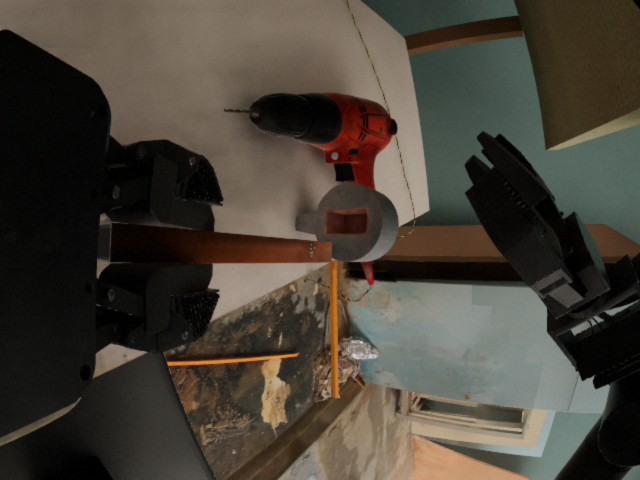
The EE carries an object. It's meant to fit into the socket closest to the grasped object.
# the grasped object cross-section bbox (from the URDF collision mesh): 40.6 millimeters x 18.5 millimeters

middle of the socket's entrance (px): (346, 221)
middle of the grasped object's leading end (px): (313, 252)
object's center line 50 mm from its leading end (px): (279, 250)
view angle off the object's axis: 34 degrees
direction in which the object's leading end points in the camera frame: [0.54, 0.05, 0.84]
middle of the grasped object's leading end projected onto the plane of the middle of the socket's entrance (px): (329, 252)
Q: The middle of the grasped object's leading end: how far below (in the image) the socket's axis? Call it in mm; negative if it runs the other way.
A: 32.1
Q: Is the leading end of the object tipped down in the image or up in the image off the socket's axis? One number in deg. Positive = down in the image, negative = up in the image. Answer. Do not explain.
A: 1
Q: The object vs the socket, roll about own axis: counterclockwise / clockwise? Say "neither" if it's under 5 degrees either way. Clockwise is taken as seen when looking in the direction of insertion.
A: neither
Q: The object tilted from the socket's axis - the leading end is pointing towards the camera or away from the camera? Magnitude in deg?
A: away, 3 degrees
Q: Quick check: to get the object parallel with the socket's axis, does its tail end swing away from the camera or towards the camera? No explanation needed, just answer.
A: away
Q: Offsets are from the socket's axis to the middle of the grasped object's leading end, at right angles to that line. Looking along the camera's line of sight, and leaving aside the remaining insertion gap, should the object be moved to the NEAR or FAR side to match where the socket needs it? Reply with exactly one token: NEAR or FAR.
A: NEAR
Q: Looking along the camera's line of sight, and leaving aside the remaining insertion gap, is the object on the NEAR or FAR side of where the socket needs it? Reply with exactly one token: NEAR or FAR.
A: FAR
